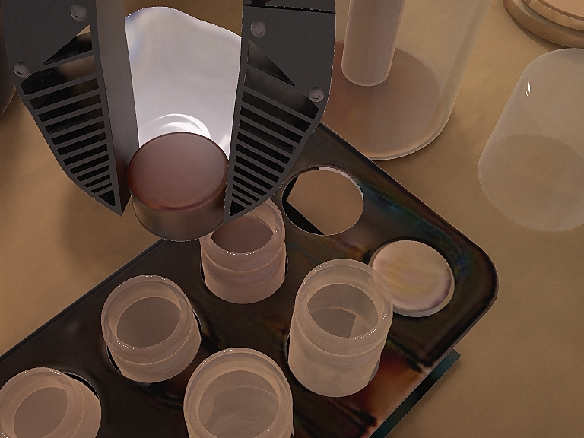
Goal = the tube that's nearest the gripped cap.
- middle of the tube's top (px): [241, 222]
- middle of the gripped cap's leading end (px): [183, 198]
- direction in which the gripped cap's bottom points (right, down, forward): [-0.05, 0.54, 0.84]
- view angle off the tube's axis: 32 degrees
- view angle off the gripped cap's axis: 35 degrees
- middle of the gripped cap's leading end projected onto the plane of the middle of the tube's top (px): [185, 209]

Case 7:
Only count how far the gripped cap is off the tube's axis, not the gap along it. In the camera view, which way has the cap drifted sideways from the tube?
To the left

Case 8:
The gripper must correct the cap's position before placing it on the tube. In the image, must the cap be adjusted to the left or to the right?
To the right

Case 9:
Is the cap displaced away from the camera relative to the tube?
Yes

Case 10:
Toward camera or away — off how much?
7.4 mm away from the camera.
